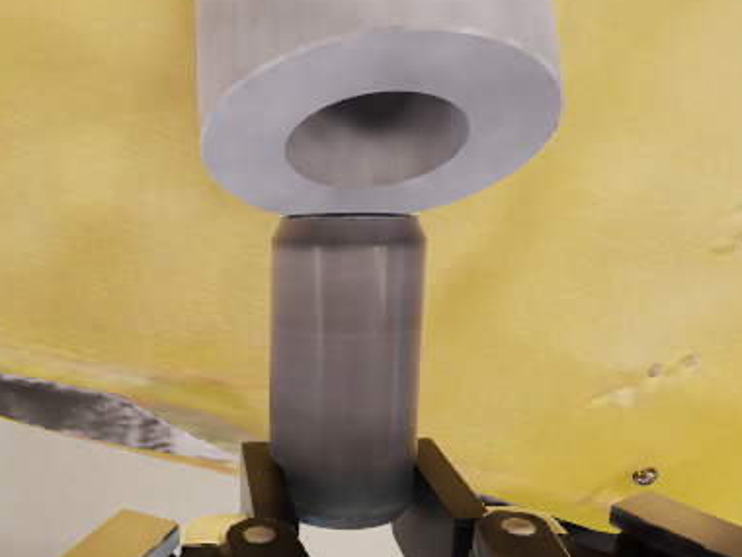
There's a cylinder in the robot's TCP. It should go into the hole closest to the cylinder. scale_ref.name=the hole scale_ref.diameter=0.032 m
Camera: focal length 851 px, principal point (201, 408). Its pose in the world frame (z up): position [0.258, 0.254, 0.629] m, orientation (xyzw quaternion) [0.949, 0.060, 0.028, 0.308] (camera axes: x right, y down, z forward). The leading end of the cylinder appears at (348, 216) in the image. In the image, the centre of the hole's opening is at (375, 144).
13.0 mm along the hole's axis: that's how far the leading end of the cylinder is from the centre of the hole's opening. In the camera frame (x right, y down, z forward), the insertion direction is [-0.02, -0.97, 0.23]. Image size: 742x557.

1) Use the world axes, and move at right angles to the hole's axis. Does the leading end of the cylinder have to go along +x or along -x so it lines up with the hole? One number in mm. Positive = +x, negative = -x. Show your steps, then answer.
Move right ≈ 5.5 mm, along [0.94, 0.30, 0.14]
Move farther from the camera ≈ -0.1 mm, along [0.32, -0.70, -0.64]
x: 5.5 × 0.94 + -0.1 × 0.32 = 5.1 mm
So: 5.1
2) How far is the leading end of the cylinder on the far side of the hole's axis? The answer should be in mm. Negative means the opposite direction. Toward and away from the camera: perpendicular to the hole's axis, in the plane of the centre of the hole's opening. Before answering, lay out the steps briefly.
Leading end at (348, 216), hole at (375, 144)
Gap along the axis ≈ 13.0 mm
Pushed straight in, it lands at (343, 148)
Its miss has a component of 0.3 px farther from the camera
Scale that way ≈ 2.89 px/mm
Offset = 0.3 / 2.89 = 0.1 mm
So: 0.1
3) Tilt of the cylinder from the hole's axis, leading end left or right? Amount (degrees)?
Right, 6 degrees
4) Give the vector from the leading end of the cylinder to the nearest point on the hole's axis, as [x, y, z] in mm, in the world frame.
[5.2, 1.7, 0.8]
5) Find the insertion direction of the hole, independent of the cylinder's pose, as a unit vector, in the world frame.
[-0.09, 0.65, -0.76]
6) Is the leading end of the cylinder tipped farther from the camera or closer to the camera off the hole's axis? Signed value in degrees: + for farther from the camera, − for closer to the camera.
-28
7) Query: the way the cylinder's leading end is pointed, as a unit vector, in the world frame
[-0.14, 0.93, -0.35]
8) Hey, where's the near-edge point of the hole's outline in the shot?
(373, 92)
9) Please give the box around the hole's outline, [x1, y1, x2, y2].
[284, 91, 469, 188]
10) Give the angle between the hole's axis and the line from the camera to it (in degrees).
60 degrees
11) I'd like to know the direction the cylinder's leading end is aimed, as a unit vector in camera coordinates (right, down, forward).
[-0.02, -0.96, -0.27]
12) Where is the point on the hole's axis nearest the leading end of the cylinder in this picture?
(380, 212)
